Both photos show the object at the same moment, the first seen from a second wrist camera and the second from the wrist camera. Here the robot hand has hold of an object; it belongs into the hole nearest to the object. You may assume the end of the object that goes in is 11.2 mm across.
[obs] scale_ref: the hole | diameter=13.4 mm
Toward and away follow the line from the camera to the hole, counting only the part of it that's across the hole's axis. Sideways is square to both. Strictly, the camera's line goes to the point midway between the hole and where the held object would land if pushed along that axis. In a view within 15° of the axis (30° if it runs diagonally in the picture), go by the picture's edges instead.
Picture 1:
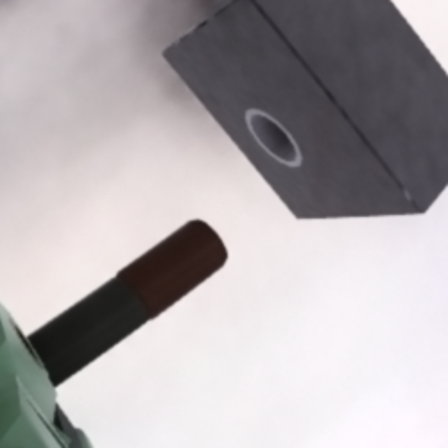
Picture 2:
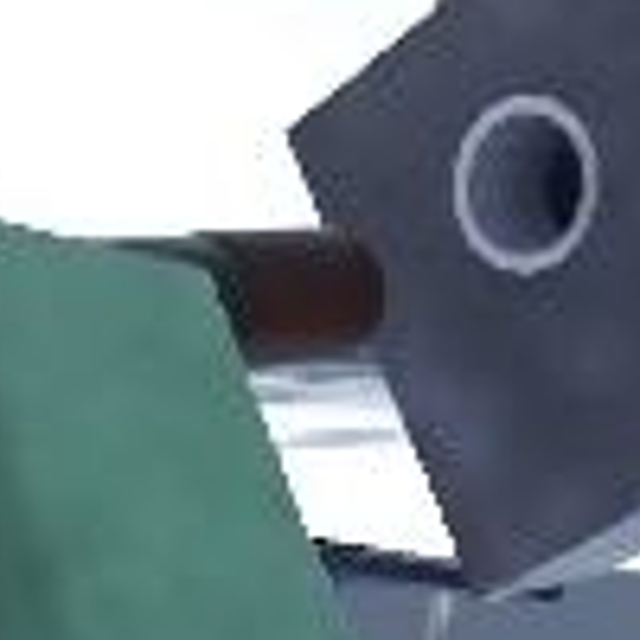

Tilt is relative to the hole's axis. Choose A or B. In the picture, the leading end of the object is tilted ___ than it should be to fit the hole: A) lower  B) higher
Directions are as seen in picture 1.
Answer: A
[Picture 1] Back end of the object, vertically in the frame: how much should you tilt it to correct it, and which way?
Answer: 6°, down
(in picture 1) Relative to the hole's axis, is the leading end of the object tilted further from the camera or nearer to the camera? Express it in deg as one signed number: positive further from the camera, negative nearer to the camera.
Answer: 8
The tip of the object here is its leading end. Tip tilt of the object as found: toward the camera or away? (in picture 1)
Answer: As found, the tip is tilted 8° away from the camera.
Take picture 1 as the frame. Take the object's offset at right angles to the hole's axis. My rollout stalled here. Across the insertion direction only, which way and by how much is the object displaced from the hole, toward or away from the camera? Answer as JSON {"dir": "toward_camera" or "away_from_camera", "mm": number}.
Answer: {"dir": "toward_camera", "mm": 7.3}
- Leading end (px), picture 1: (211, 239)
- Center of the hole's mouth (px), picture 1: (273, 138)
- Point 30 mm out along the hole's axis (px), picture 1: (173, 232)
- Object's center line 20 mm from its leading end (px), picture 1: (131, 298)
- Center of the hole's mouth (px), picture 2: (524, 183)
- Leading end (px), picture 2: (333, 293)
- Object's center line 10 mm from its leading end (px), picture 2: (267, 299)
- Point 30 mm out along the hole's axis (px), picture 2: (307, 174)
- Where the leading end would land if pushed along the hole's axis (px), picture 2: (527, 288)
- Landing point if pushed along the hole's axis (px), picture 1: (303, 149)
